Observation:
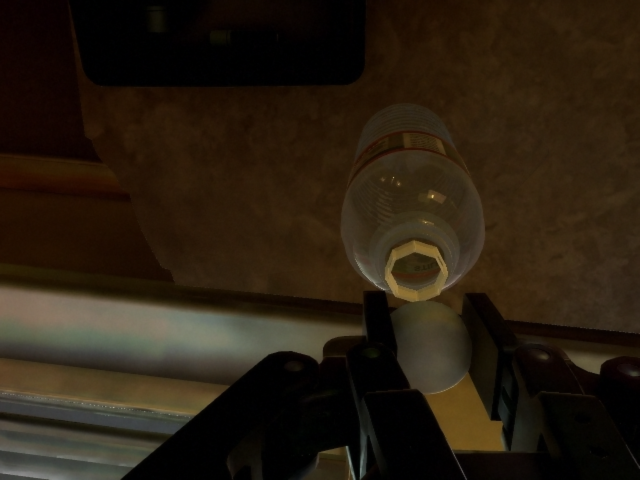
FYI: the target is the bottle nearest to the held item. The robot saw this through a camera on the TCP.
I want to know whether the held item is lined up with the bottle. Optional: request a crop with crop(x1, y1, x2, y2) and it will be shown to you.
crop(320, 180, 520, 380)
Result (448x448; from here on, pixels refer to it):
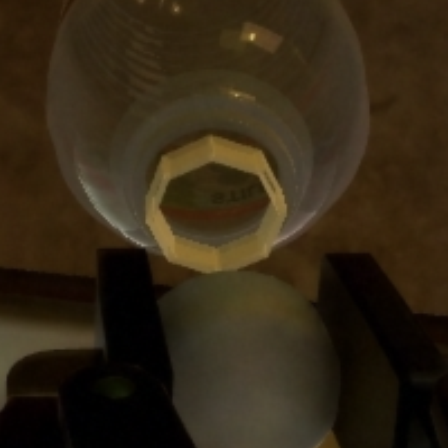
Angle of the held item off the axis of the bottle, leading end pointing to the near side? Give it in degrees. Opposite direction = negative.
-5
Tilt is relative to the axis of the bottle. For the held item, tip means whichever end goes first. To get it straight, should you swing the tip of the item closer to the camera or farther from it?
closer
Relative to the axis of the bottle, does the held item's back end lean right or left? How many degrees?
6 degrees right
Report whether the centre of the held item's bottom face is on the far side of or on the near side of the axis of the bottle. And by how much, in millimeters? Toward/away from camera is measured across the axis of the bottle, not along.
6 mm to the far side
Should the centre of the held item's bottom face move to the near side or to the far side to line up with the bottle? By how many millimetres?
6 mm to the near side
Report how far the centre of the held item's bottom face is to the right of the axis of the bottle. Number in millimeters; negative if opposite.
0
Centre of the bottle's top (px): (215, 216)
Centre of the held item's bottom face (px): (229, 358)
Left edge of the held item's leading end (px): (131, 369)
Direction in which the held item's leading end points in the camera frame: [0.03, -0.32, 0.95]
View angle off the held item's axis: 30 degrees
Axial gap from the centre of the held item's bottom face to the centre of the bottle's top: 31 mm
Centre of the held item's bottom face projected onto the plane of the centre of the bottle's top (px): (219, 249)
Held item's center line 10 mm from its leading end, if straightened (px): (233, 401)
